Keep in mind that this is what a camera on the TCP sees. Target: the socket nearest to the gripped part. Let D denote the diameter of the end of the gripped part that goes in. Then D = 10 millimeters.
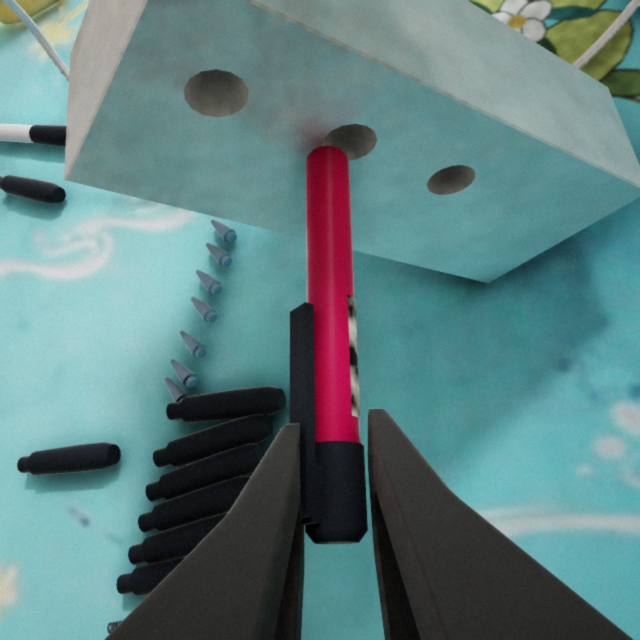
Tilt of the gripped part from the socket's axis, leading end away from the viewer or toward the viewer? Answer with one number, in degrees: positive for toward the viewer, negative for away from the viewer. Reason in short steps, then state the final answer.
Leading end at (327, 158)
50 mm back along its center line: (332, 361)
If it were straight, that would be at (359, 360)
The difference has a component of 1.5 px toward the viewer
At about 1.63 px/mm, that's 1.5 / 1.63 = 0.9 mm
Its rear end leans asin(0.9 / 50) = 1° that way, so its leading end points away from the viewer
Answer: -1

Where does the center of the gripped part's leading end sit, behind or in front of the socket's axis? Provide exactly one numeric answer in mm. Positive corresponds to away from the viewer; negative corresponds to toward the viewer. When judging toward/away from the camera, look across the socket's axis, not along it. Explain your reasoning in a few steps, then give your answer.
Leading end at (327, 158), socket at (349, 143)
Gap along the axis ≈ 2.3 mm
Pushed straight in, it lands at (325, 150)
Its miss has a component of 2.7 px away from the viewer
Scale that way ≈ 2.77 px/mm
Offset = 2.7 / 2.77 = 1.0 mm
Answer: +1.0

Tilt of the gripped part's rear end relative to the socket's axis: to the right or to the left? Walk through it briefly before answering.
Leading end at (327, 158)
50 mm back along its center line: (332, 361)
If it were straight, that would be at (359, 360)
The difference has a component of 26.6 px to the left
At about 5.0 px/mm, that's 26.6 / 5.0 = 5.3 mm
Its rear end leans asin(5.3 / 50) = 6° that way, so its leading end points to the right
Answer: left

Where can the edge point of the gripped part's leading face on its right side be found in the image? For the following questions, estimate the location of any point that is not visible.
(348, 156)

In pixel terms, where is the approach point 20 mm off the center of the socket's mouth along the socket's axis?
(362, 216)

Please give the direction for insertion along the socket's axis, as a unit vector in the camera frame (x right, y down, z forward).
[-0.12, -0.91, 0.39]

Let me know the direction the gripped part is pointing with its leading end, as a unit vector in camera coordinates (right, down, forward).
[-0.02, -0.92, 0.40]

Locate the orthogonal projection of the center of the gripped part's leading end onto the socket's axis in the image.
(351, 151)

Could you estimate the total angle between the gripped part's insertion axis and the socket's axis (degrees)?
6 degrees
